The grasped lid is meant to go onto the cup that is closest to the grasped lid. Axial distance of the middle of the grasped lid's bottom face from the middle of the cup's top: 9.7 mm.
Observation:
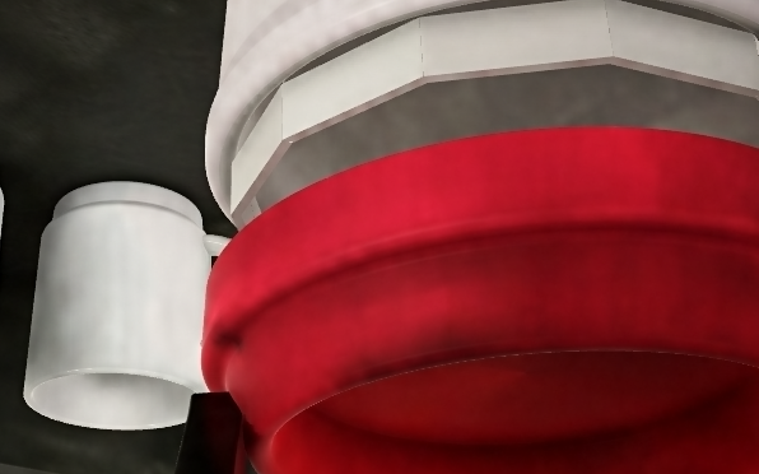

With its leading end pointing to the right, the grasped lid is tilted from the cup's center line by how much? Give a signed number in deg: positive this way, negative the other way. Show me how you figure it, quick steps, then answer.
Leading end at [517, 300]
20 mm back along its center line: [532, 433]
If it were straight, that would be at [531, 434]
The difference has a component of 0.9 px to the right
At about 7.49 px/mm, that's 0.9 / 7.49 = 0.1 mm
Its back end leans asin(0.1 / 20) = 0° that way
So: 0
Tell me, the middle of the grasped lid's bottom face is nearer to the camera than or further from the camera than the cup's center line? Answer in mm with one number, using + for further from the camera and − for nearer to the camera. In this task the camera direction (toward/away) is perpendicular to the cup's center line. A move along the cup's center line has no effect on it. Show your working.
Leading end at [517, 300], cup at [514, 225]
Gap along the axis ≈ 9.7 mm
Pushed straight on, it lands at [511, 240]
Its miss has a component of 14.9 px further from the camera
Scale that way ≈ 3.05 px/mm
Offset = 14.9 / 3.05 = 4.9 mm
So: 4.9
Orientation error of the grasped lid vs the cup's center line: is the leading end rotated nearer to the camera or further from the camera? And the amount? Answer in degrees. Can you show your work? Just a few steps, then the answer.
If it were straight, the grasped lid would be seen about 67° from end-on
It's seen about 65° from end-on
Its back end leans 67 - 65 = 2° nearer to the camera, so its leading end points further from the camera
So: further, 2°
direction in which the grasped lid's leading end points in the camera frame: [0.00, -0.89, 0.46]
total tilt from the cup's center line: 1°
